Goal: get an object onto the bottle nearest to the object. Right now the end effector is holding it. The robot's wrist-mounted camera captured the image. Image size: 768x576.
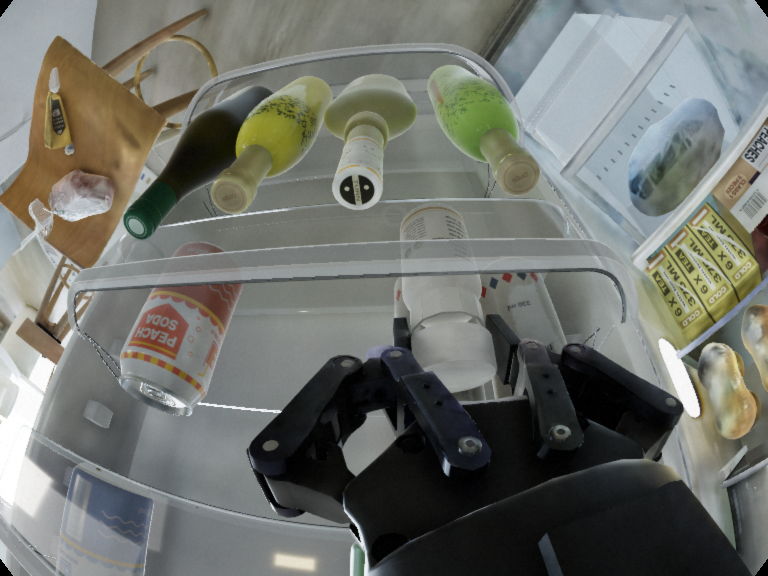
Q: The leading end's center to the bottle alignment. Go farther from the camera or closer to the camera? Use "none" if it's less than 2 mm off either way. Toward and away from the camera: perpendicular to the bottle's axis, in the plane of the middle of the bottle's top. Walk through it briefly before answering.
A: Leading end at [448, 344], bottle at [448, 334]
Gap along the axis ≈ 3.4 mm
Pushed straight on, it lands at [448, 339]
Its miss has a component of 4.2 px farther from the camera
Scale that way ≈ 1.07 px/mm
Offset = 4.2 / 1.07 = 3.9 mm
Answer: Closer
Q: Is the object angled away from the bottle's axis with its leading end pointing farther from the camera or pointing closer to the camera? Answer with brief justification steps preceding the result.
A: If it were straight, the object would be seen about 59° from end-on
It's seen about 63° from end-on
Its back end leans 63 - 59 = 4° farther from the camera, so its leading end points closer to the camera
Answer: Closer
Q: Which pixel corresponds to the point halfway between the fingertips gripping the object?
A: [445, 332]
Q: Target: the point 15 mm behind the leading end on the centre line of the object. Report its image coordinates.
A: [452, 371]
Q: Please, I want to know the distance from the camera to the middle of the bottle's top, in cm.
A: 16.3 cm
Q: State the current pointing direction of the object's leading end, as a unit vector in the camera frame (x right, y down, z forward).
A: [-0.01, -0.79, 0.62]
